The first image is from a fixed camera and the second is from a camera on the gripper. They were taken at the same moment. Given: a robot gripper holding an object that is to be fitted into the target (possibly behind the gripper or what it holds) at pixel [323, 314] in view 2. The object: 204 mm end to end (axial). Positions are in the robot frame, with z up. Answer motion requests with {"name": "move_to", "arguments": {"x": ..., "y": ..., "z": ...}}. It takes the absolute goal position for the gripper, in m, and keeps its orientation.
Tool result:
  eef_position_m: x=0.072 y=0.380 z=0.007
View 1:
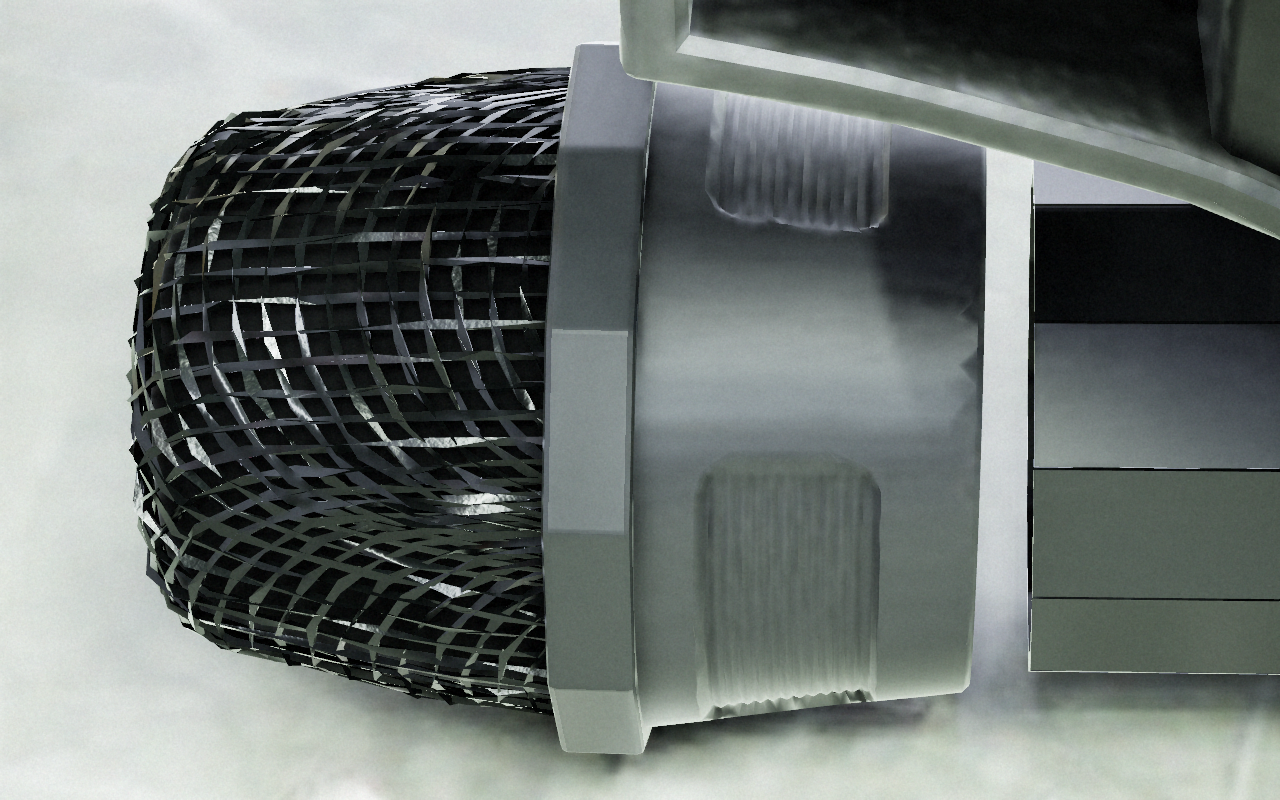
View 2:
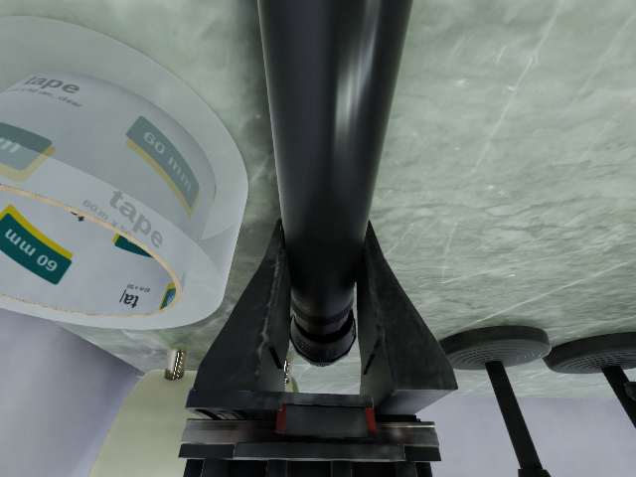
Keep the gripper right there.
{"name": "move_to", "arguments": {"x": 0.072, "y": 0.380, "z": 0.007}}
